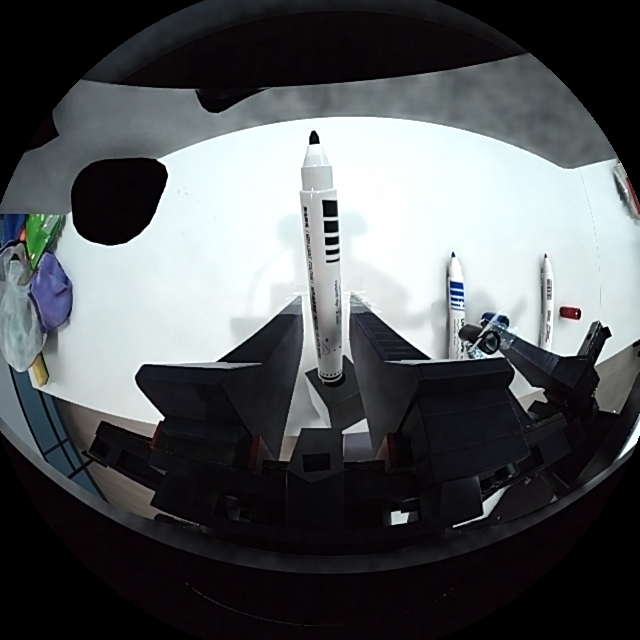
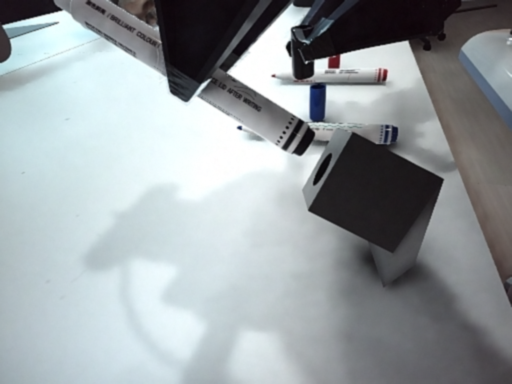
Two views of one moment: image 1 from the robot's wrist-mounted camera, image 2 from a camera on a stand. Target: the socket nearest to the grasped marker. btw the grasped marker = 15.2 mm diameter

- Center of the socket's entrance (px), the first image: (333, 378)
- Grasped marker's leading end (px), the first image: (330, 377)
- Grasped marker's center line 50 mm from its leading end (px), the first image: (326, 316)
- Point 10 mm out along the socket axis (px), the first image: (332, 368)
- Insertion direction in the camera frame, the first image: [0.13, 0.81, 0.57]
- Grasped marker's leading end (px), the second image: (308, 145)
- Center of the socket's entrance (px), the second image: (322, 169)
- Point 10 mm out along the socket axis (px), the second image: (302, 159)
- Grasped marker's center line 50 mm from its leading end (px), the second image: (209, 83)
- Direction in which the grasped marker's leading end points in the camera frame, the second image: [0.85, 0.52, 0.05]
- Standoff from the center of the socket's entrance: 11.8 mm
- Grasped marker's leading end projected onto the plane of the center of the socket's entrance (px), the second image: (332, 157)
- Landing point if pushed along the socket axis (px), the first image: (332, 388)
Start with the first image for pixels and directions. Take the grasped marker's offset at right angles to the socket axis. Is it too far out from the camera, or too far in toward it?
Too far in toward the camera, 8.7 mm.
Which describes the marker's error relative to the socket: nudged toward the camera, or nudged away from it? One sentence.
It's nudged toward the camera.
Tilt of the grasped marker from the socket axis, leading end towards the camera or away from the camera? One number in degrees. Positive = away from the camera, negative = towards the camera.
4
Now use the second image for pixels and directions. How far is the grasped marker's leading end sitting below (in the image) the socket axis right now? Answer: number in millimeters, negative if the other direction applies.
-6.7
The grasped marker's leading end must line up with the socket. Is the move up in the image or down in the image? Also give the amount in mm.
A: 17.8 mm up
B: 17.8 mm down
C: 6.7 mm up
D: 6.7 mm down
D
